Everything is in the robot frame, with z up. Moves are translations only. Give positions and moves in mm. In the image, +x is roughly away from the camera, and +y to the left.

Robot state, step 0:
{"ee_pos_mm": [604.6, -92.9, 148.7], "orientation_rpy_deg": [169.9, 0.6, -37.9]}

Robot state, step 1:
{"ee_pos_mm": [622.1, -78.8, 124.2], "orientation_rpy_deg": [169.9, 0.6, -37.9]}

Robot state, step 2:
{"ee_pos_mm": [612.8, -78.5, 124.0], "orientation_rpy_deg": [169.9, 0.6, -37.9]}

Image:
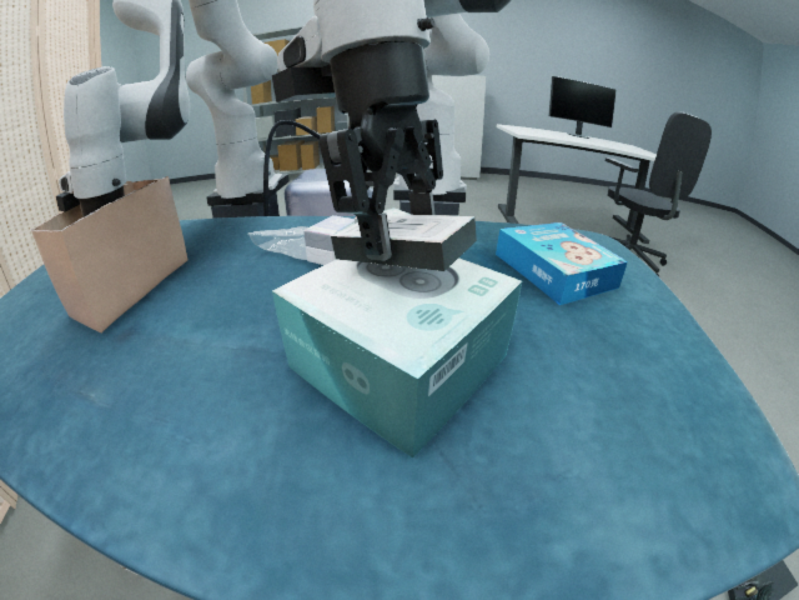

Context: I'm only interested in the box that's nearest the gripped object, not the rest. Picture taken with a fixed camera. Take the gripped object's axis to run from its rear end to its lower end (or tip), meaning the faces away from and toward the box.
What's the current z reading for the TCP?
124.0 mm
